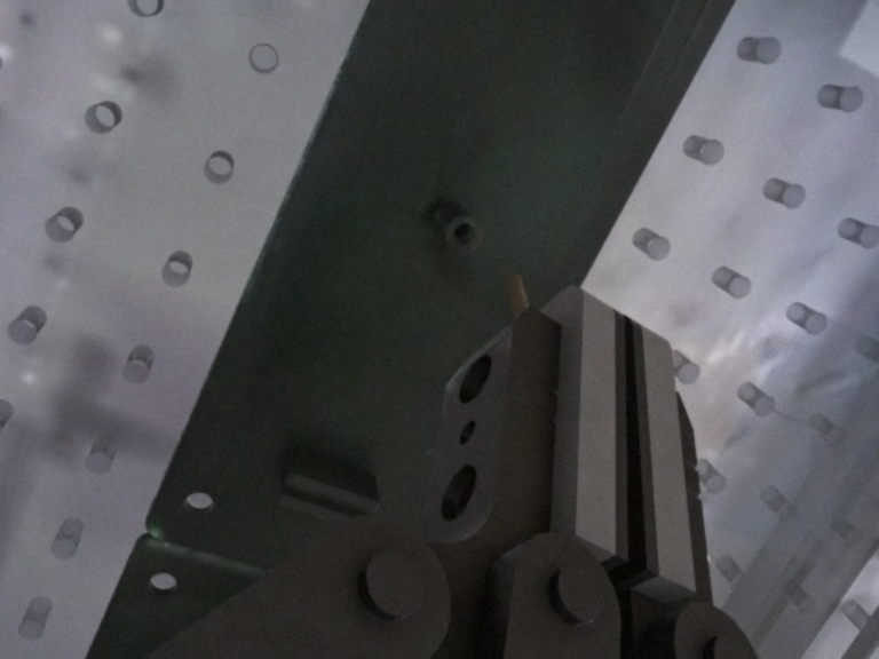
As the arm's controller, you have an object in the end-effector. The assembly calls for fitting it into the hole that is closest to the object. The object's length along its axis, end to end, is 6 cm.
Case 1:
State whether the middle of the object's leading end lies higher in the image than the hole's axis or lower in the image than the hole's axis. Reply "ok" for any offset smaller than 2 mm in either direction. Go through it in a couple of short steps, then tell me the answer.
Leading end at (513, 279), hole at (464, 234)
Gap along the axis ≈ 34.4 mm
Pushed straight in, it lands at (472, 231)
Its miss has a component of 2.6 px toward the top of the picture
Scale that way ≈ 4.74 px/mm
Offset = 2.6 / 4.74 = 0.5 mm
=> ok
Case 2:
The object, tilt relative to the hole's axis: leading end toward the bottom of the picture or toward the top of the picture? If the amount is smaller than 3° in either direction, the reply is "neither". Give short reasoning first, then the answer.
Leading end at (513, 279)
10 mm back along its center line: (521, 309)
If it were straight, that would be at (529, 297)
The difference has a component of 11.5 px toward the bottom of the picture
At about 5.99 px/mm, that's 11.5 / 5.99 = 1.9 mm
Its rear end leans asin(1.9 / 10) = 11° that way, so its leading end points toward the top of the picture
=> Up
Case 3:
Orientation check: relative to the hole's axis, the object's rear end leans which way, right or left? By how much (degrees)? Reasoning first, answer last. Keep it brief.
Leading end at (513, 279)
10 mm back along its center line: (521, 309)
If it were straight, that would be at (529, 297)
The difference has a component of 6.8 px left
At about 6.14 px/mm, that's 6.8 / 6.14 = 1.1 mm
Its rear end leans asin(1.1 / 10) = 6° that way, so its leading end points right
=> 6° left
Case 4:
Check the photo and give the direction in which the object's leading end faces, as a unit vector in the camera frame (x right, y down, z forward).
[-0.05, -0.52, 0.85]
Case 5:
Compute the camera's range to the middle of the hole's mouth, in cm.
17.7 cm
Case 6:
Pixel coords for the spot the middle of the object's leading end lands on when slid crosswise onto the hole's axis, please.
(504, 283)
